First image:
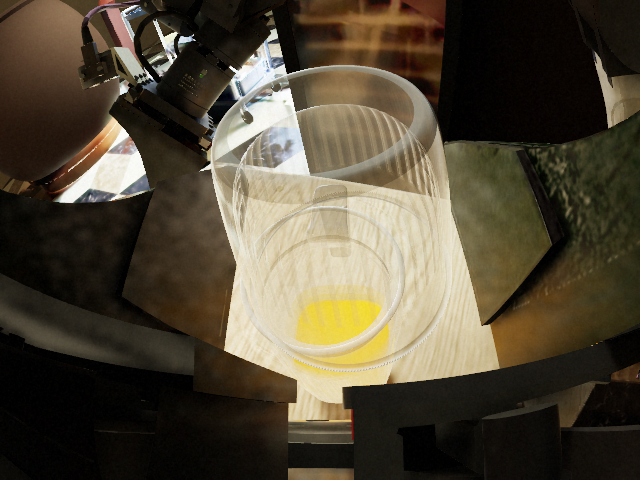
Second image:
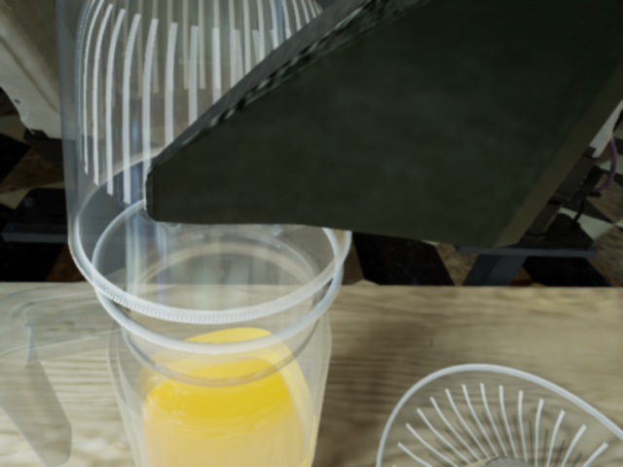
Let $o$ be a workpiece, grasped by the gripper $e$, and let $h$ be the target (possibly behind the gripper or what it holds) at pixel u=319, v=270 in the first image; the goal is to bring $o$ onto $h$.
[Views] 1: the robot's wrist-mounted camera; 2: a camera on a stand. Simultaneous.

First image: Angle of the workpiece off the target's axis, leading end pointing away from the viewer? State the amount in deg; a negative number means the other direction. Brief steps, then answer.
Leading end at (348, 270)
50 mm back along its center line: (333, 189)
If it were straight, that would be at (338, 191)
The difference has a component of 3.0 px away from the viewer
At about 2.42 px/mm, that's 3.0 / 2.42 = 1.2 mm
Its top leans asin(1.2 / 50) = 1° that way, so its leading end points toward the viewer
Final answer: -1
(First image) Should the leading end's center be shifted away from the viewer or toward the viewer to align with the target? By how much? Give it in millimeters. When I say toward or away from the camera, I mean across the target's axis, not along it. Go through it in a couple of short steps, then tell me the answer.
The first image: leading end at (348, 270), target at (319, 270)
The second image: leading end at (220, 214), target at (225, 246)
Let g be the gap along the axis, d the offset away from the first image's camera, and s the offset to the right in the first image
s ≈ 12.5 mm
In the first image it looks -3.3 mm out along the axis: 0.49 g + 0.87 d - 0.08 s = -3.3
In the second image it looks 10.6 mm out along the axis: 0.74 g - 0.29 d + 0.6 s = 10.6
Solving: g = 2.6 mm, d = -4.1 mm
Final answer: Away, 4.1 mm
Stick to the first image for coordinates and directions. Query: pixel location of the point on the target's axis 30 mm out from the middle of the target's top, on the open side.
(308, 232)
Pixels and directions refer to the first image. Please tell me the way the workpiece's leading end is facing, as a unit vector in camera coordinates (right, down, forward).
[0.17, 0.57, 0.81]
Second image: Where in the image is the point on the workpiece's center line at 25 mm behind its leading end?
(218, 148)
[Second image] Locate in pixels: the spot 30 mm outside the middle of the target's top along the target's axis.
(226, 162)
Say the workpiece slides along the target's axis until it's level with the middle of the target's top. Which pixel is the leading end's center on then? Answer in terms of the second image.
(220, 220)
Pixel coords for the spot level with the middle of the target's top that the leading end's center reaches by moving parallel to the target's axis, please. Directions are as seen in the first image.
(349, 272)
